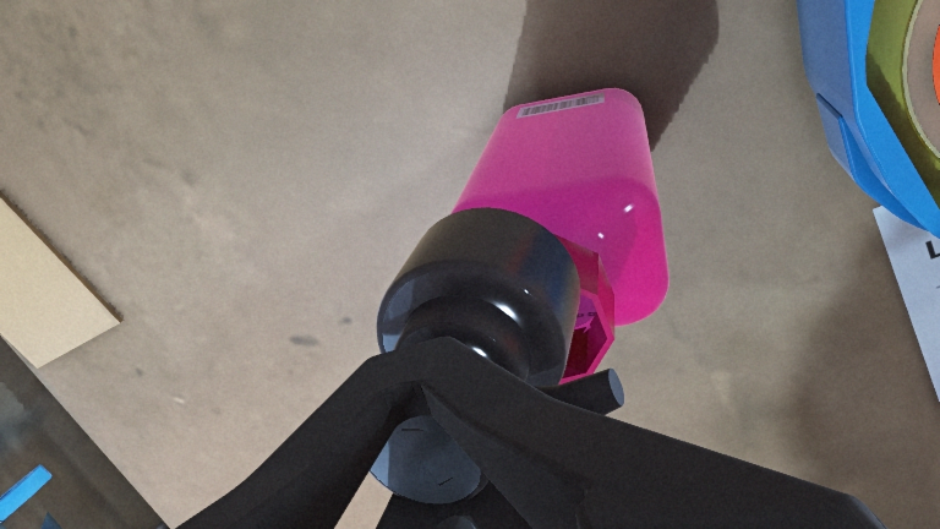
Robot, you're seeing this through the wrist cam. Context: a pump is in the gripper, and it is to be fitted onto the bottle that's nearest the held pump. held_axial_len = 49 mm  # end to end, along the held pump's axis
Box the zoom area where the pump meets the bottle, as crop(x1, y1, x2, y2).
crop(330, 0, 850, 520)
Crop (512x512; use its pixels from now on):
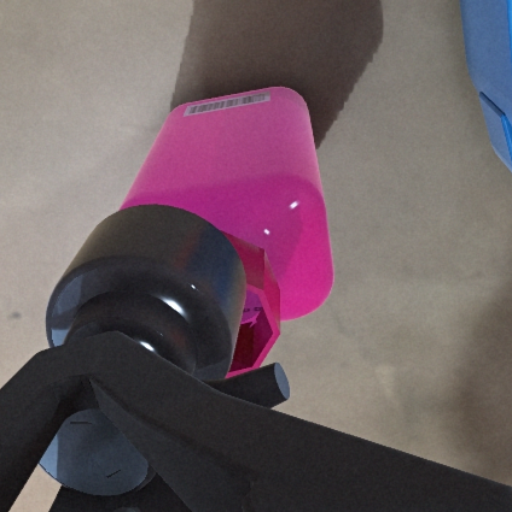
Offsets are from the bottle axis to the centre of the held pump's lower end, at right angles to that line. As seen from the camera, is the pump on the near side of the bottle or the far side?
near
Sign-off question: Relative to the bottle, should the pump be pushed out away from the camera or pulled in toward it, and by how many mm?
Out away from the camera, 12 mm
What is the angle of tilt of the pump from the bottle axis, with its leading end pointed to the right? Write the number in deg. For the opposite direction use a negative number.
4
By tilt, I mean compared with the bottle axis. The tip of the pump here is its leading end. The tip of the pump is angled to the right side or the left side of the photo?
It is angled to the right side.
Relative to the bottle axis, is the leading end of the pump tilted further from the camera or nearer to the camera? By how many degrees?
3 deg nearer
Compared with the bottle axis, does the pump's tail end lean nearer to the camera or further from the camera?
further
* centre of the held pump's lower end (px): (161, 281)
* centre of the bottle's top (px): (211, 328)
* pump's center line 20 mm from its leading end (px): (137, 337)
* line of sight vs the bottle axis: 33 deg
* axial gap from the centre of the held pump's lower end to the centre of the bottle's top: 6 mm
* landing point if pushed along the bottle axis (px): (164, 268)
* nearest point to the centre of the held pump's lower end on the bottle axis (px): (209, 343)
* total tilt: 5 deg
